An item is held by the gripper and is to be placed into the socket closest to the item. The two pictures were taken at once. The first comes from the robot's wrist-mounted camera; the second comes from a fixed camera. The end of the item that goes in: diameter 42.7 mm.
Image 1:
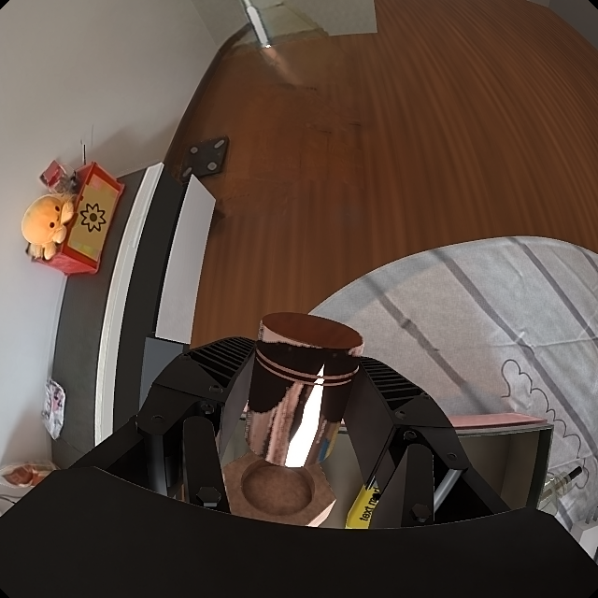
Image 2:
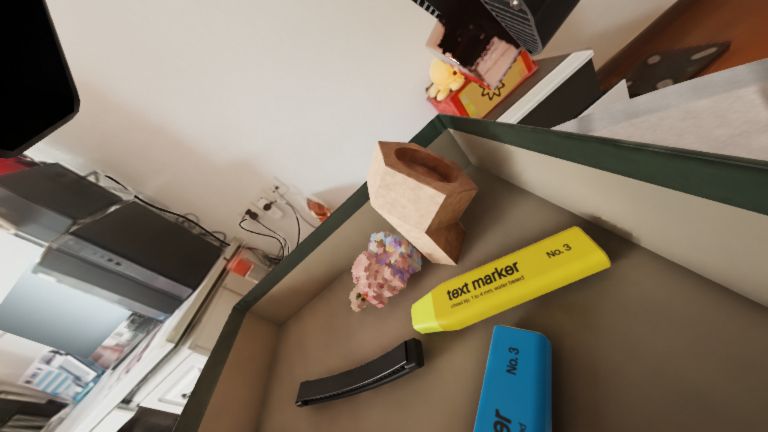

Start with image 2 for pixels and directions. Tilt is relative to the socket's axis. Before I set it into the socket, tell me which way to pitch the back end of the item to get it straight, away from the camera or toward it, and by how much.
Toward the camera by 3°
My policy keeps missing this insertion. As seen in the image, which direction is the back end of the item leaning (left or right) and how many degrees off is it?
Right, 8 degrees
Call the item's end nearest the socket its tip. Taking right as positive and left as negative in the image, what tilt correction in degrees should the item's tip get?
8°
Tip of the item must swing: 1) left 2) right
2
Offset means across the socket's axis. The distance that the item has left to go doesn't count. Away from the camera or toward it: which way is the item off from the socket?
toward
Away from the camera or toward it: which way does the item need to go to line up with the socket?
away
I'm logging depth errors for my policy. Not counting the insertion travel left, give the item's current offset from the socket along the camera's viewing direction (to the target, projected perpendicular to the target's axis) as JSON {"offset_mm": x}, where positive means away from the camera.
{"offset_mm": -4}
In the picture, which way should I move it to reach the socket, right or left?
right
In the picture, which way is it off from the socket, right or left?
left
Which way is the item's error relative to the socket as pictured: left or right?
Left
